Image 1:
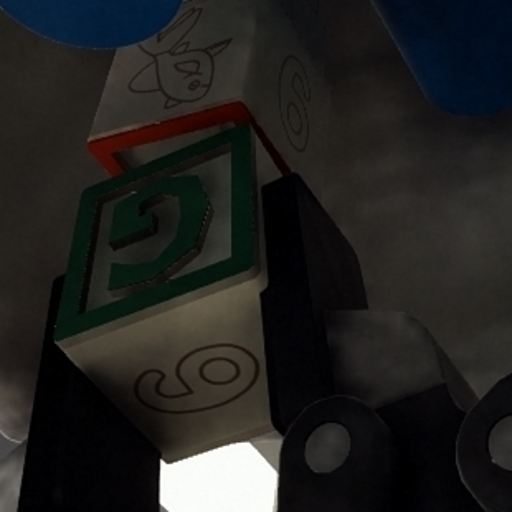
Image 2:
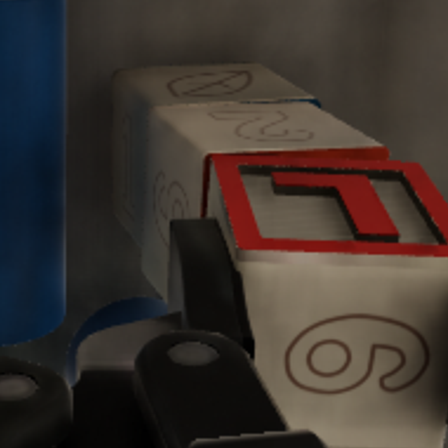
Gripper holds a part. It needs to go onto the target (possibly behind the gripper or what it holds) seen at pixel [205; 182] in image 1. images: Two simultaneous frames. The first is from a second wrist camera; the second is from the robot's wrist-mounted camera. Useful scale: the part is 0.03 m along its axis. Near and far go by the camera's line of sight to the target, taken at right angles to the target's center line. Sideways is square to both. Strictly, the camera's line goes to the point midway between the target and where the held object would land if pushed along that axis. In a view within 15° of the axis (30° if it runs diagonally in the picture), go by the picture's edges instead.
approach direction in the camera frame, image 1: [0.12, -0.68, 0.73]
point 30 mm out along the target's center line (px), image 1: [172, 350]
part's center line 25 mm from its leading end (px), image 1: [207, 346]
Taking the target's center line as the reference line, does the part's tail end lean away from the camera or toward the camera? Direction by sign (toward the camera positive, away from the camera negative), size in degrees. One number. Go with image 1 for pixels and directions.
12.3
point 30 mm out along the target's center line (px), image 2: [380, 326]
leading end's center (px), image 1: [209, 219]
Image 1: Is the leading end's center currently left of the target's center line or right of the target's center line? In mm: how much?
right, 2 mm
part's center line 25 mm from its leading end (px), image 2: [335, 340]
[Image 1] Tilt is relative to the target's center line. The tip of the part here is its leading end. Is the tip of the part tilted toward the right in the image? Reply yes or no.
no
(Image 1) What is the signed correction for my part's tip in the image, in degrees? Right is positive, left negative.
6.5°
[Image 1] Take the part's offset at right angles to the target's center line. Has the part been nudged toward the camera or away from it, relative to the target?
Away from it
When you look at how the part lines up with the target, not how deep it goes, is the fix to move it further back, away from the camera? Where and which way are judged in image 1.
No
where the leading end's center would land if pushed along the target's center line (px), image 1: [215, 186]
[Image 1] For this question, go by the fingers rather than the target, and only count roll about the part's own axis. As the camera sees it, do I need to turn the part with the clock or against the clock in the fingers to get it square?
against
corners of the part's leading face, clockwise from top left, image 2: [210, 153], [418, 161], [388, 342], [194, 336]
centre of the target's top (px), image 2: [291, 245]
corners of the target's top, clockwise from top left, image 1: [82, 145], [241, 102], [323, 218], [174, 248]
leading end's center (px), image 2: [302, 251]
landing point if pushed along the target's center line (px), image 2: [285, 235]
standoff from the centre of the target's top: 7 mm
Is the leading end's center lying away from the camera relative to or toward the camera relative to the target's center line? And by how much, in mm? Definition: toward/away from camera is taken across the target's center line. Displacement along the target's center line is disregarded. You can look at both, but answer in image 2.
toward, 2 mm
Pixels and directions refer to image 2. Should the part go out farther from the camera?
Yes
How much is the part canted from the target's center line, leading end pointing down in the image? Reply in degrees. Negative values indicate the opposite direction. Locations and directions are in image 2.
-12.9
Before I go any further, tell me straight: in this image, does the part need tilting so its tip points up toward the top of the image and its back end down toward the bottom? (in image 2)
No
